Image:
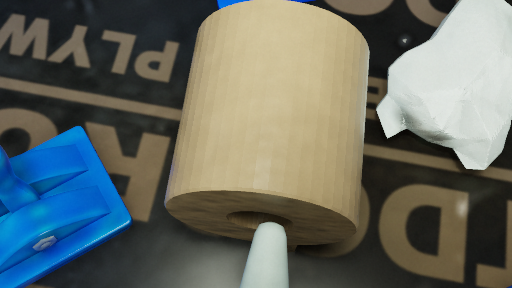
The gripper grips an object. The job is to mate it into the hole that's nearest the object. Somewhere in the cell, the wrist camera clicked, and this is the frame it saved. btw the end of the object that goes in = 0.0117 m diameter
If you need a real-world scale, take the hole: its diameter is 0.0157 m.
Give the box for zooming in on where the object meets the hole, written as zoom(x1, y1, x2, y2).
zoom(180, 88, 380, 288)
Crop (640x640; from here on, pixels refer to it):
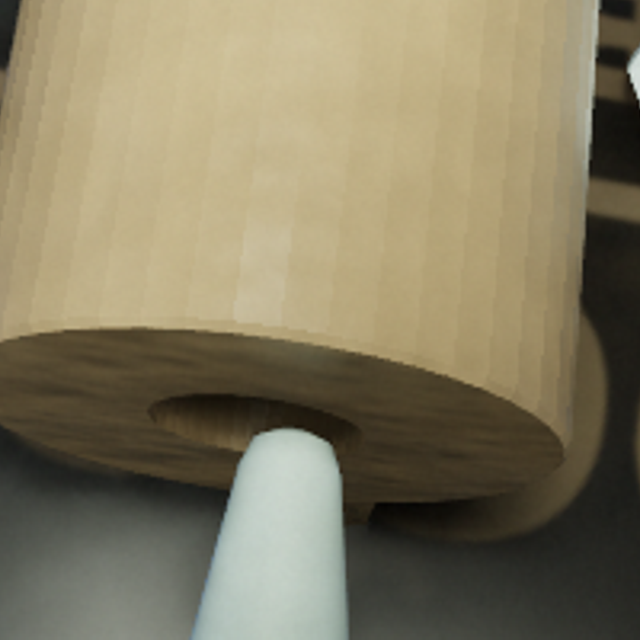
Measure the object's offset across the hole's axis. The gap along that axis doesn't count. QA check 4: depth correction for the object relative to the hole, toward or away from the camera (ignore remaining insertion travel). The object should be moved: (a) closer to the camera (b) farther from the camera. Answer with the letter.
b
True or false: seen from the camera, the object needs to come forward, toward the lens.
False
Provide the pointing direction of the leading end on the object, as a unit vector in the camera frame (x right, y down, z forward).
[0.12, -0.92, 0.38]
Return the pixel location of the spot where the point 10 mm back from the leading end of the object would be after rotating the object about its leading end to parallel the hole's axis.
(274, 588)
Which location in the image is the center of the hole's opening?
(256, 426)
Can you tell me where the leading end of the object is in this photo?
(293, 433)
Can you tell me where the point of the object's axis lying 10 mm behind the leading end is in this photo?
(276, 588)
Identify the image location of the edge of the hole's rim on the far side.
(254, 452)
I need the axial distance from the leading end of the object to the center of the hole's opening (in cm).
0.3 cm
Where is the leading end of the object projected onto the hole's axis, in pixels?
(250, 472)
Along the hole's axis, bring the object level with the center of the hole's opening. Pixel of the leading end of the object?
(299, 383)
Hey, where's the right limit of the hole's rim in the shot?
(365, 441)
